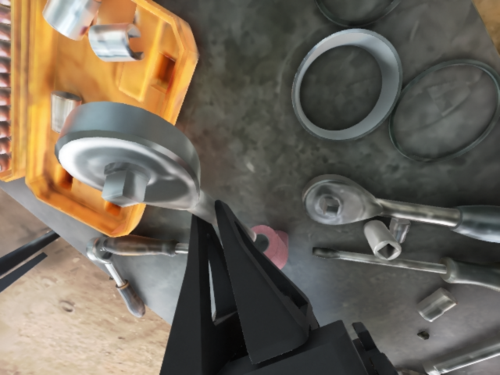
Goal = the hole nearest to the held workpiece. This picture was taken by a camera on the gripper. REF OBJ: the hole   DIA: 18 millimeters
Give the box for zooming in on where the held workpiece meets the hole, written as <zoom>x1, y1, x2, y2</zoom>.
<zoom>200, 190, 300, 290</zoom>
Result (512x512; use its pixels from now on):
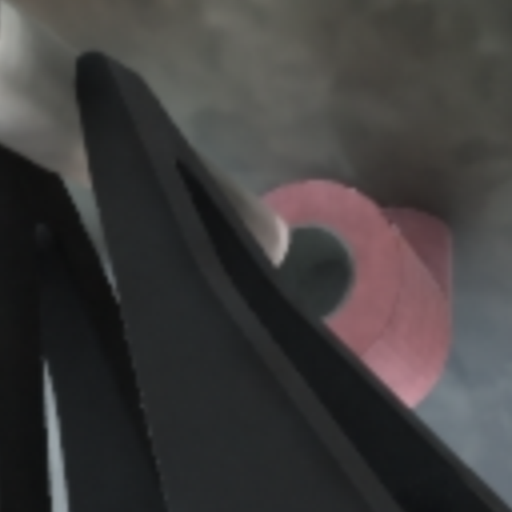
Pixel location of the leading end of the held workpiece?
[257, 242]
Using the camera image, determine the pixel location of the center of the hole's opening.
[303, 274]
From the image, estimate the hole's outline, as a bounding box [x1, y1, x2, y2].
[258, 227, 350, 323]
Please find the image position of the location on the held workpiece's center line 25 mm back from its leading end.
[205, 207]
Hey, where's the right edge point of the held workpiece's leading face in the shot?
[291, 238]
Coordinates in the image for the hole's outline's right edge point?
[351, 268]
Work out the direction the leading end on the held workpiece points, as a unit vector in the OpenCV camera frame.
[0.33, 0.41, 0.85]
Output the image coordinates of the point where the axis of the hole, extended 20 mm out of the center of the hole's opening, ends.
[265, 238]
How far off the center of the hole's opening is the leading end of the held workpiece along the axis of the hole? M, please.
0.0144 m
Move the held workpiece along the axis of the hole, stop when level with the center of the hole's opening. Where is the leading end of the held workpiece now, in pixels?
[285, 267]
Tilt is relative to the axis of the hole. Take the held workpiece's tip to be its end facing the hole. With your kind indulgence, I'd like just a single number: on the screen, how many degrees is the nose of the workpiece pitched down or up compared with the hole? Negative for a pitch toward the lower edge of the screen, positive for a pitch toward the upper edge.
+7°
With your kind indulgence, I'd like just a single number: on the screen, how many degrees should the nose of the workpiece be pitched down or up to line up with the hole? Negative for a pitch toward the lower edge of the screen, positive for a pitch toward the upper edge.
-7°
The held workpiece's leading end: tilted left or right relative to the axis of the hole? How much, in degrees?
Left, 2 degrees
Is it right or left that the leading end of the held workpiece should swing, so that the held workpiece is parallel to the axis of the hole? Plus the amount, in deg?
Right, 2 degrees
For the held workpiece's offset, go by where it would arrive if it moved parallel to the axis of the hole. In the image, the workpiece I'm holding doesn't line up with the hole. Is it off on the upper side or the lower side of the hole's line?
upper
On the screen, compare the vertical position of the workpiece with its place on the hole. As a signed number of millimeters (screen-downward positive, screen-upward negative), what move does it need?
+1.7 mm
